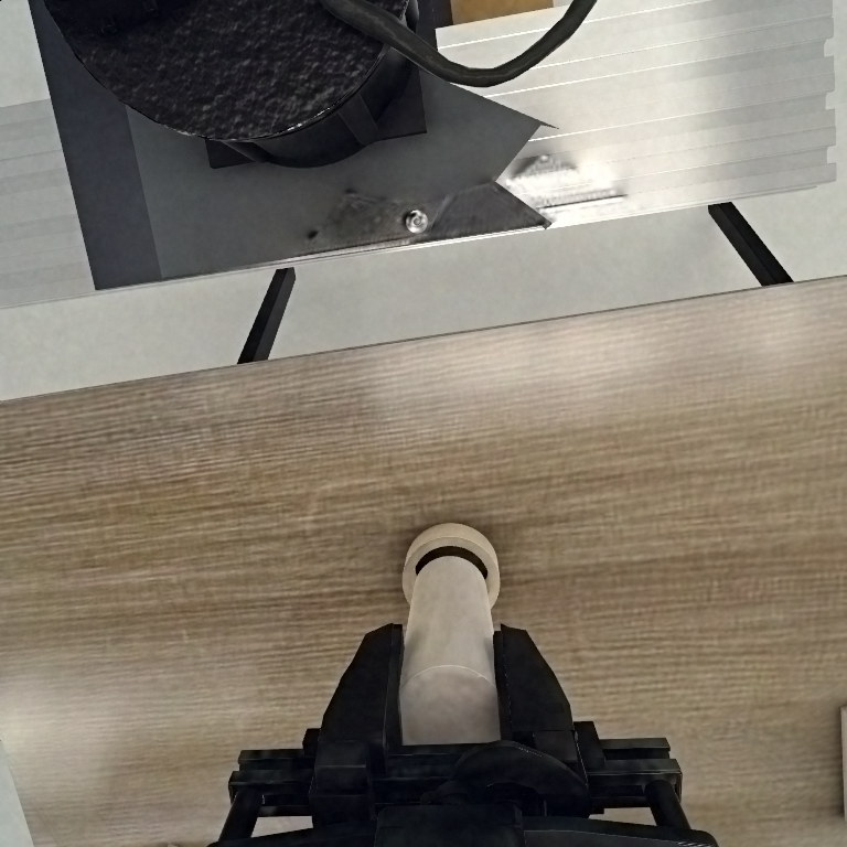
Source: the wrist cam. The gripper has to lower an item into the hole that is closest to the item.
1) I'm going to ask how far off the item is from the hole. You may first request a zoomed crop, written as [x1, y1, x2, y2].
[290, 480, 630, 820]
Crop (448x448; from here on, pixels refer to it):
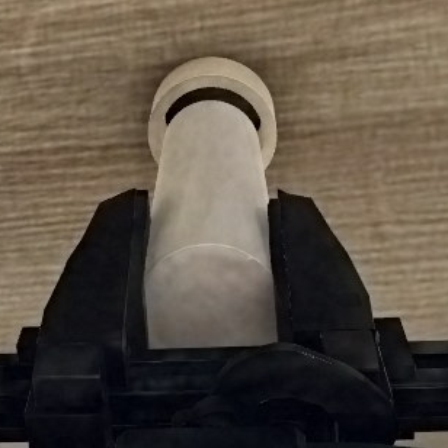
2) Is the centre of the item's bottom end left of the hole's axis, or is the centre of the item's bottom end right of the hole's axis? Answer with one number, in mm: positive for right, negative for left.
0
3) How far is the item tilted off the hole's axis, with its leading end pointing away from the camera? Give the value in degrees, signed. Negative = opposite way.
7
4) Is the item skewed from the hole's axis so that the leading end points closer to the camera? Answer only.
no
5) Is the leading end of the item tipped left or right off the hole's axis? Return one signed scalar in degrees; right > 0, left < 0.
-1
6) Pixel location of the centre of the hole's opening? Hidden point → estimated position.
(212, 135)
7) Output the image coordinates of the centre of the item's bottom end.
(211, 146)
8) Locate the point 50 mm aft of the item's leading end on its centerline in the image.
(210, 219)
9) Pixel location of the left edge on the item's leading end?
(163, 143)
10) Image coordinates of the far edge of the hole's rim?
(210, 182)
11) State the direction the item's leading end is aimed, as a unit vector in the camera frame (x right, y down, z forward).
[0.05, -0.08, 1.00]
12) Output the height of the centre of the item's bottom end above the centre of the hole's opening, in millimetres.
8 mm
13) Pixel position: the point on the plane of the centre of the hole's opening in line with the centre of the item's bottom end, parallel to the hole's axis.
(211, 134)
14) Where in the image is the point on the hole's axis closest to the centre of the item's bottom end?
(211, 147)
